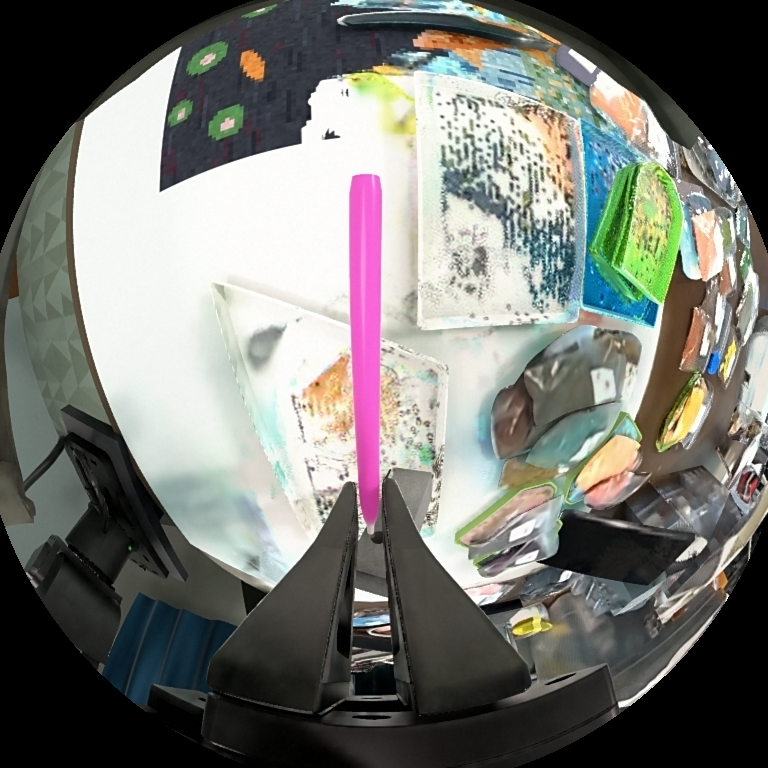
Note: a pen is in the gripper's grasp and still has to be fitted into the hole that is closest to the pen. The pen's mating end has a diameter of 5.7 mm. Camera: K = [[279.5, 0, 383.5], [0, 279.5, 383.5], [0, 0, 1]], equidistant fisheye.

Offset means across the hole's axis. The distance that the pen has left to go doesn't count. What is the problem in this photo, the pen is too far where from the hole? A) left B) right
A
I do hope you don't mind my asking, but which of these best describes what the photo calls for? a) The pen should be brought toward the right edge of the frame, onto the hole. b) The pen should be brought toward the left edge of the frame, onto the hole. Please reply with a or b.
a
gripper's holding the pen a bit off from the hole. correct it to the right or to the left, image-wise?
to the right
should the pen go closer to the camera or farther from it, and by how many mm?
closer to the camera, 2.1 mm
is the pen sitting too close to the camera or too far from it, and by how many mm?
too far from the camera, 2.1 mm
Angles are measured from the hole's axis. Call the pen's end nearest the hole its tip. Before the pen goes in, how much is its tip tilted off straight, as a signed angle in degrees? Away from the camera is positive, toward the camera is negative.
+7°
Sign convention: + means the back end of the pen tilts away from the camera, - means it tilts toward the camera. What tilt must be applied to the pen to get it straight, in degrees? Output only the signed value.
+7
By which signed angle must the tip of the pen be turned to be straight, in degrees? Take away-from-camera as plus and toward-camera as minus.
-7°
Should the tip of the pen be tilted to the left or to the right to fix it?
The tip should be tilted to the right.
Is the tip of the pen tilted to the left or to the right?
The tip is tilted to the left.
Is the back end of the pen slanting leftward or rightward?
It slants rightward.
